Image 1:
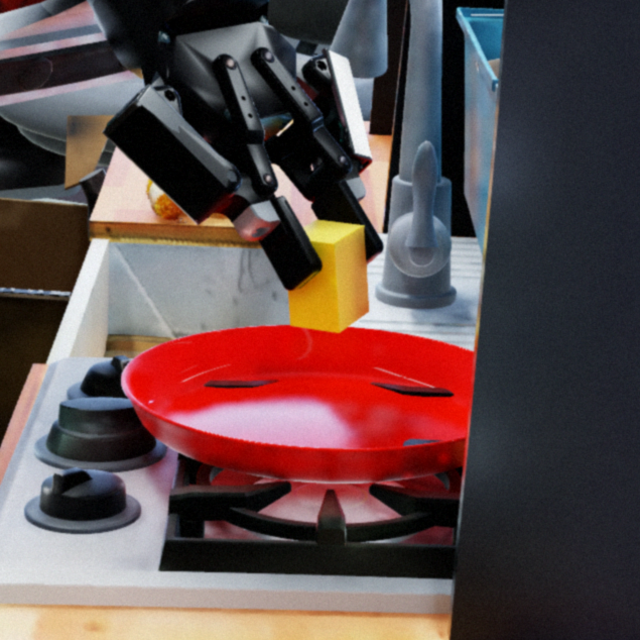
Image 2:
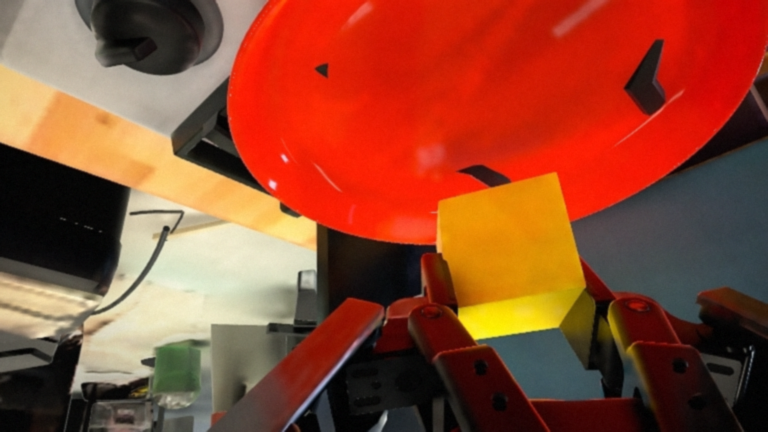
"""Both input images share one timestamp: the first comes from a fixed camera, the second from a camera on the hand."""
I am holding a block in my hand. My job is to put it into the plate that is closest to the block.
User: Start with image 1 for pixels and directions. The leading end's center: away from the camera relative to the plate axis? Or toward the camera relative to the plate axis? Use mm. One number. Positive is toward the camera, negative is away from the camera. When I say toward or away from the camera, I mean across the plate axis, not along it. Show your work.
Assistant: Image 1: leading end at (330, 319), plate at (325, 381)
Image 2: leading end at (490, 211), plate at (481, 139)
Let g be the gap along the axis, d the offset away from image 1's camera, and s the offset to the right in image 1
s ≈ 0.7 mm
In image 1 it looks 28.1 mm out along the axis: 0.95 g + 0.3 d = 28.1
In image 2 it looks -1.4 mm across the axis (right is positive): 0.89 d + 0.45 s = -1.4
Solving: g = 30.2 mm, d = -1.9 mm
=> 1.9

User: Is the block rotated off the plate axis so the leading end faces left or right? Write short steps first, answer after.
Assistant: Leading end at (330, 319)
30 mm back along its center line: (326, 253)
If it were straight, that would be at (333, 254)
The difference has a component of 7.0 px left
At about 2.26 px/mm, that's 7.0 / 2.26 = 3.1 mm
Its rear end leans asin(3.1 / 30) = 6° that way, so its leading end points right
=> right

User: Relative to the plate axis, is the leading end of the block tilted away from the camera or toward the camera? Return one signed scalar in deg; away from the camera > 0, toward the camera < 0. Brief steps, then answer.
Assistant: If it were straight, the block would be seen about 74° from end-on
It's seen about 76° from end-on
Its rear end leans 76 - 74 = 2° away from the camera, so its leading end points toward the camera
=> -2
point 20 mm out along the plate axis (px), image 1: (327, 339)
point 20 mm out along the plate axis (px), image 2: (489, 183)
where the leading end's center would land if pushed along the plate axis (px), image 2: (478, 142)
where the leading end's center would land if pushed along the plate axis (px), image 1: (327, 383)
